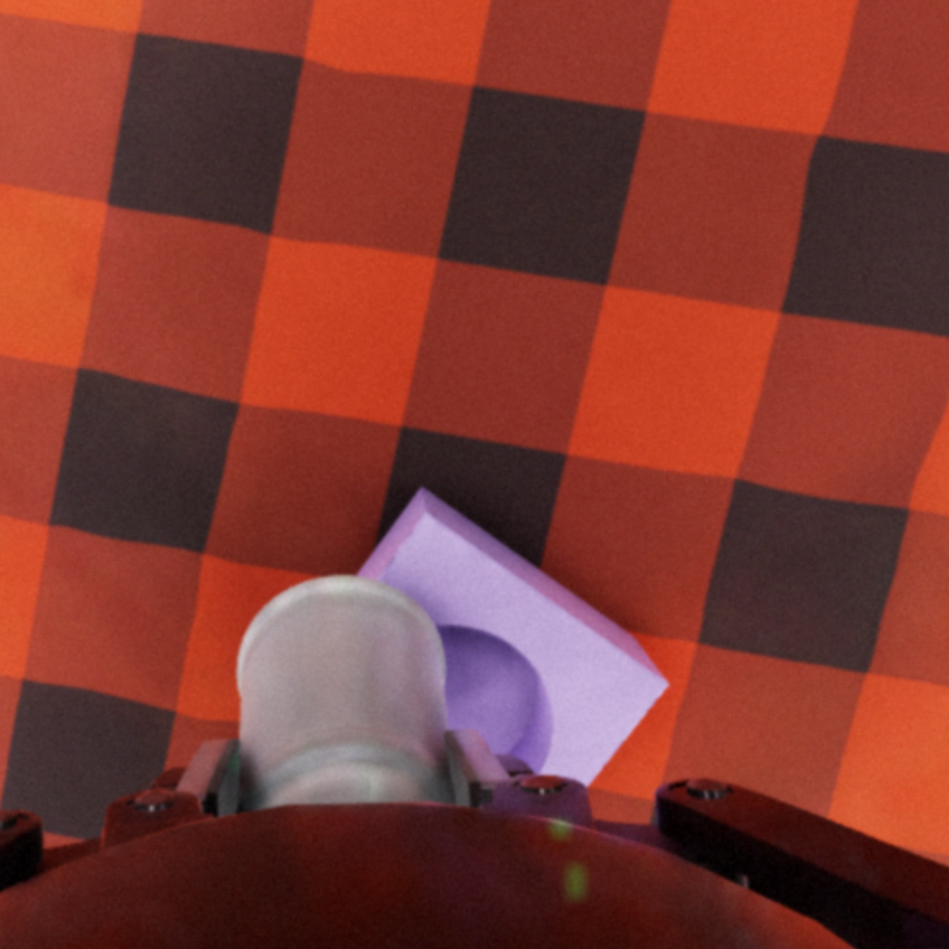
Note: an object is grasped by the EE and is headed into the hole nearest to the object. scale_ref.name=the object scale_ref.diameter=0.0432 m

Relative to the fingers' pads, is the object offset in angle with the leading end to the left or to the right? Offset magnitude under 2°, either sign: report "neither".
neither
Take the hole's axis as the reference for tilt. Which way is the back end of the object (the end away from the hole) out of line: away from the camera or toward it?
Away from the camera
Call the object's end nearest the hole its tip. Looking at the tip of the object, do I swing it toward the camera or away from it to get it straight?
Away
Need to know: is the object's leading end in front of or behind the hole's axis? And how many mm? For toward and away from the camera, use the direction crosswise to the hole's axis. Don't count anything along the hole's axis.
15.2 mm in front
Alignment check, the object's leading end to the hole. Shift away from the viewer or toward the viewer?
Away
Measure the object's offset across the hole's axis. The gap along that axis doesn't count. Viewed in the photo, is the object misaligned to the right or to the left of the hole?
Left
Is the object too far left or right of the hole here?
left
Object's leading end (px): [340, 665]
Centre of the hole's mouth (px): [449, 724]
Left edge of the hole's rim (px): [347, 722]
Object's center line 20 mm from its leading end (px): [343, 727]
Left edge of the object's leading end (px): [237, 668]
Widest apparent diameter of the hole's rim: 205 px
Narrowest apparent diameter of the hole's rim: 196 px
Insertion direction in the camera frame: [0.08, -0.09, 0.99]
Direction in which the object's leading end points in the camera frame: [-0.01, -0.31, 0.95]
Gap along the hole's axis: 6.2 mm
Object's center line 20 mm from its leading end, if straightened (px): [335, 705]
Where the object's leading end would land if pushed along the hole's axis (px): [342, 654]
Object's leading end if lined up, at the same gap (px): [451, 737]
